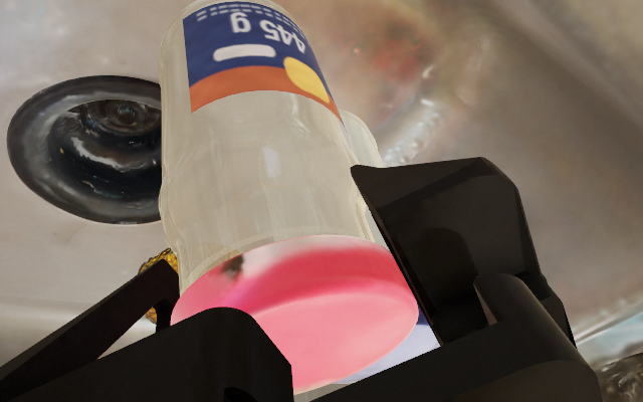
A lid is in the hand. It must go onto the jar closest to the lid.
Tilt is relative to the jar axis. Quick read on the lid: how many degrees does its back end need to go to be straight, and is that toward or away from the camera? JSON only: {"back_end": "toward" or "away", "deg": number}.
{"back_end": "away", "deg": 3}
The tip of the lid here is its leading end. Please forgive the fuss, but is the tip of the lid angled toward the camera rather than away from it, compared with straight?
No
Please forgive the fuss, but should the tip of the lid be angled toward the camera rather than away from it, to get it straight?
Yes
